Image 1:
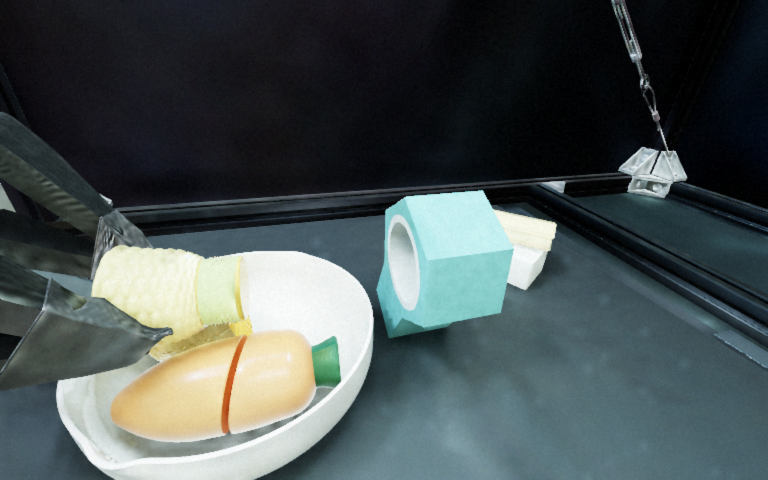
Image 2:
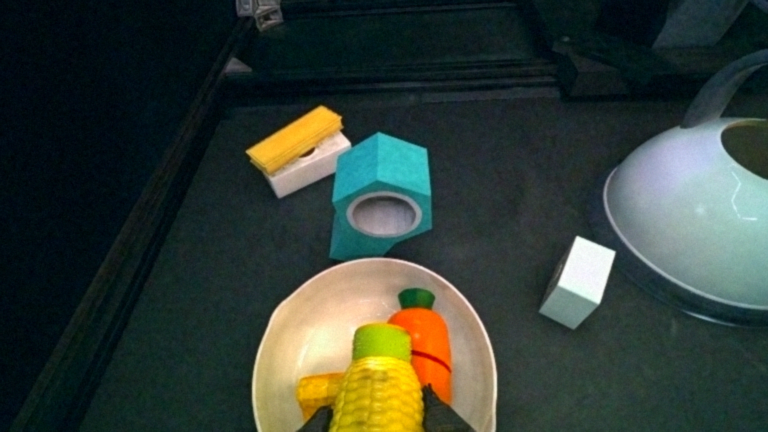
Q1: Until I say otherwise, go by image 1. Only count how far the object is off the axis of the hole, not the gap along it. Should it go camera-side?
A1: Yes.
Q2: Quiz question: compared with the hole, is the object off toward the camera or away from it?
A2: Away from it
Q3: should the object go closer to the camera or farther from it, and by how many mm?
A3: closer to the camera, 2 mm
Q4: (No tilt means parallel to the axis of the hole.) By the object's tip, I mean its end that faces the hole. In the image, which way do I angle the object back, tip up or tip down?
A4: Tip up
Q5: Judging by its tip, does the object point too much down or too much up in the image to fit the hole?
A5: down
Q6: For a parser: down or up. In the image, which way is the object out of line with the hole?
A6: down
